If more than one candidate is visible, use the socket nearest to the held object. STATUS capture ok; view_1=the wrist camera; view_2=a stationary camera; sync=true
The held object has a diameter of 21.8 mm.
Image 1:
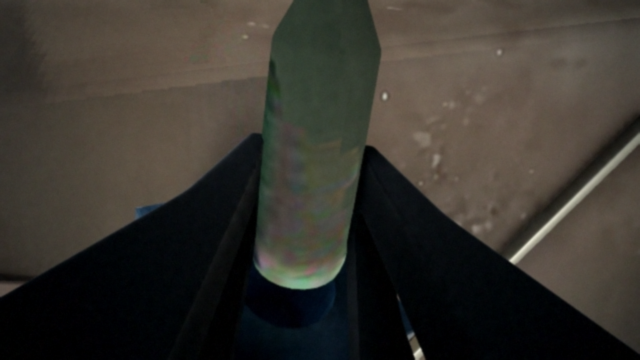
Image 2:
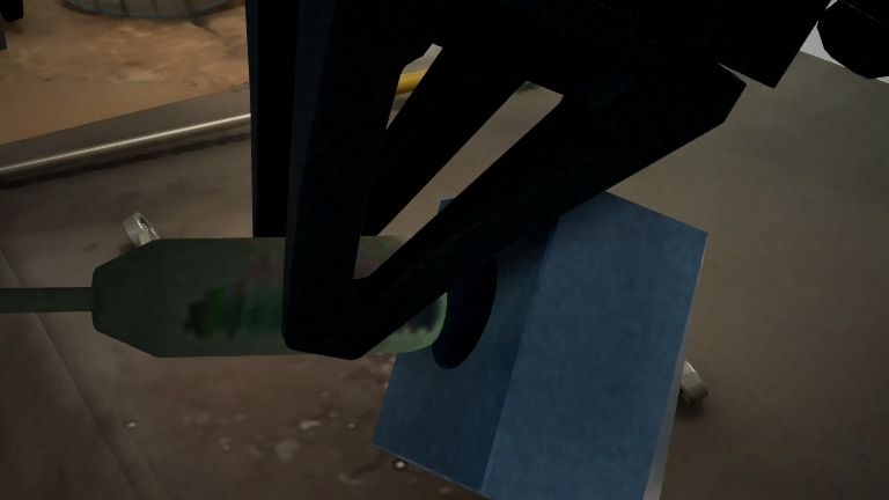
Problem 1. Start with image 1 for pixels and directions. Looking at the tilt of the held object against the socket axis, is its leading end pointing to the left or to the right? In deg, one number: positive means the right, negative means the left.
+14
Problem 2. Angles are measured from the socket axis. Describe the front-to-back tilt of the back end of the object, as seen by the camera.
Leaning away from the camera
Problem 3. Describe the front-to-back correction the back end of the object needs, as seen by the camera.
Leaning toward the camera
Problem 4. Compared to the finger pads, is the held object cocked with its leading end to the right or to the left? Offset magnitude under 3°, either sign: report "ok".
ok
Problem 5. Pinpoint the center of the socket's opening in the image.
(287, 279)
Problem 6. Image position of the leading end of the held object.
(296, 260)
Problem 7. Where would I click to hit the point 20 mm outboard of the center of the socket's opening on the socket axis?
(312, 228)
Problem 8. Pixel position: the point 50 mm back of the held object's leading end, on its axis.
(327, 40)
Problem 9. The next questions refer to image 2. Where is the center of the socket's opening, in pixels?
(462, 305)
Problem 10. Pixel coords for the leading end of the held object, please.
(425, 293)
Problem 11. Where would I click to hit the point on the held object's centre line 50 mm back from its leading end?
(153, 298)
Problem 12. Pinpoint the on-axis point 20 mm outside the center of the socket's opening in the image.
(368, 274)
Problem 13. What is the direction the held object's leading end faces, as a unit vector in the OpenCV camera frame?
[0.90, 0.00, 0.43]
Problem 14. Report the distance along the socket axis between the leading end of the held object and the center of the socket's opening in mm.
8.0 mm
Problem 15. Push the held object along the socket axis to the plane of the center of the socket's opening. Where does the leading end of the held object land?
(462, 305)
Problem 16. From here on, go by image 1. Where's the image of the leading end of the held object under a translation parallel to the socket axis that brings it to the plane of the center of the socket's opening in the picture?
(287, 280)
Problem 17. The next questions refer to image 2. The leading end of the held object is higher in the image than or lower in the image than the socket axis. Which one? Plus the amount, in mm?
higher, 0.1 mm
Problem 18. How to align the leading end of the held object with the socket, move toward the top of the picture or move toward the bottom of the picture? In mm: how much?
down, 0.1 mm
